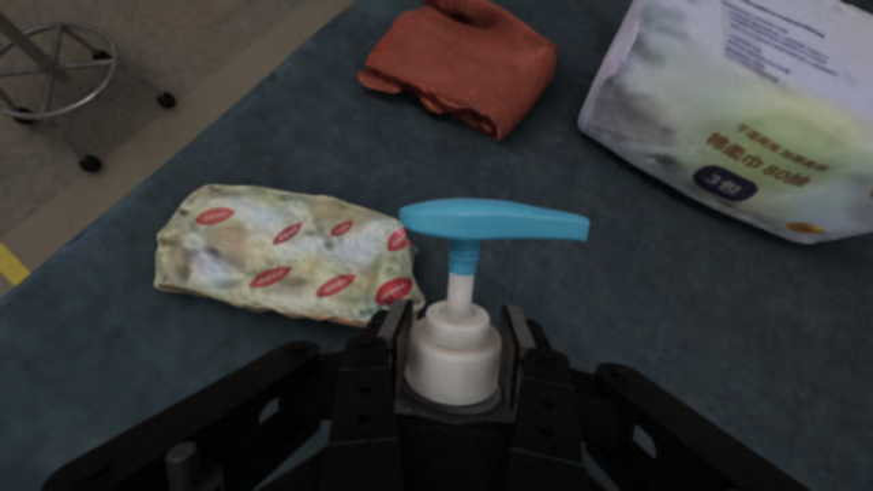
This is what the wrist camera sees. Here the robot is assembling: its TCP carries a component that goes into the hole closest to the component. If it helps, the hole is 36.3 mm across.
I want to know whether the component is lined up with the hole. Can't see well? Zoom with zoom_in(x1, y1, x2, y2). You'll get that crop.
zoom_in(300, 161, 630, 491)
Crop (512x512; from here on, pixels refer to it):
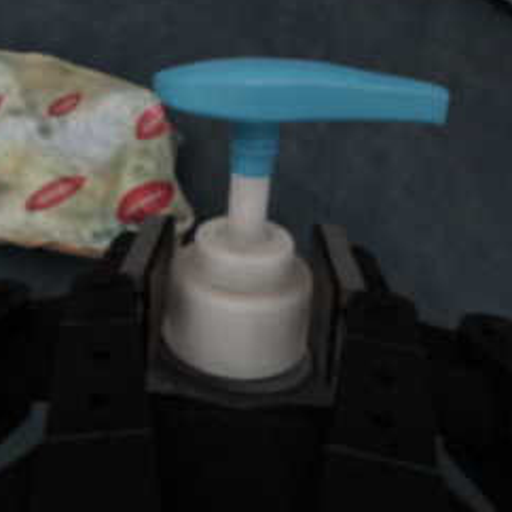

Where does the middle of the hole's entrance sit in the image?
(229,338)

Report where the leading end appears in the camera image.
(235,332)

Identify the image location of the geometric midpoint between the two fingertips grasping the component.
(240,264)

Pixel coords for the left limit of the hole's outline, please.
(163,319)

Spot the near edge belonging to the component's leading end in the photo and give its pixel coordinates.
(225,377)

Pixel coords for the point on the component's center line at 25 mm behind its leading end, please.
(244,241)

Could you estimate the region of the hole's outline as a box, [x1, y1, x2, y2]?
[161, 302, 297, 382]

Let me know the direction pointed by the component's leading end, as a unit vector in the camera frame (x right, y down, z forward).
[-0.08, 0.96, 0.26]

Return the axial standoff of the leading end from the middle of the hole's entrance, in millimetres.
5.3

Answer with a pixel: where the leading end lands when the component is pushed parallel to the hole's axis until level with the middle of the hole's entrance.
(230,351)

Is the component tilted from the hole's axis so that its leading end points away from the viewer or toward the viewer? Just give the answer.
away

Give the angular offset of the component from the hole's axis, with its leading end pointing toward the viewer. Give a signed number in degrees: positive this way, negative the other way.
-5

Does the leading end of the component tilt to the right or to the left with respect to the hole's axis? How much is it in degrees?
7° right

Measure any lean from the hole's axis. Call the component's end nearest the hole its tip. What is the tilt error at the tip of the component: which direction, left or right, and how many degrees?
Right, 7°

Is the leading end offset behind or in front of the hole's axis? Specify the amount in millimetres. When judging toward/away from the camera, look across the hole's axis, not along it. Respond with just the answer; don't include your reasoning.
6.2 mm in front

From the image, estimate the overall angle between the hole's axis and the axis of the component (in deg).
8
